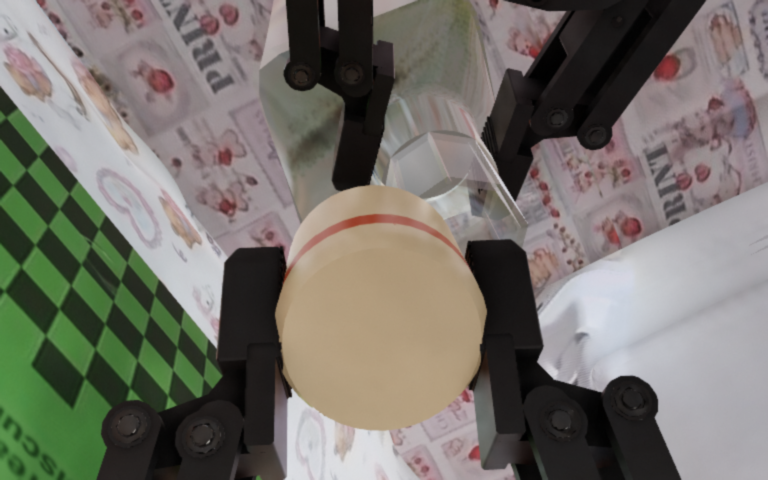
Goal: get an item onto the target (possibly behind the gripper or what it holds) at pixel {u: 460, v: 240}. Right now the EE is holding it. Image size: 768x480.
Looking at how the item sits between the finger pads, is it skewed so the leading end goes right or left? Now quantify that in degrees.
0°
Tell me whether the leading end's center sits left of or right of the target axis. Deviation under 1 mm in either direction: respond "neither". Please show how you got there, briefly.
Leading end at (373, 267), target at (460, 240)
Gap along the axis ≈ 3.4 mm
Pushed straight on, it lands at (372, 259)
Its miss has a component of 90.1 px left
Scale that way ≈ 5.58 px/mm
Offset = 90.1 / 5.58 = 16.1 mm
Final answer: Left
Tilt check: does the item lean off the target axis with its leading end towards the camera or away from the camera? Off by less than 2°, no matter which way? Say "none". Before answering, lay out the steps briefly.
Leading end at (373, 267)
30 mm back along its center line: (381, 339)
If it were straight, that would be at (386, 358)
The difference has a component of 19.4 px towards the camera
At about 6.09 px/mm, that's 19.4 / 6.09 = 3.2 mm
Its rear end leans asin(3.2 / 30) = 6° that way, so its leading end points away from the camera
Final answer: Away
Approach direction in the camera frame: [-0.07, -0.40, 0.91]
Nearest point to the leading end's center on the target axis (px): (463, 248)
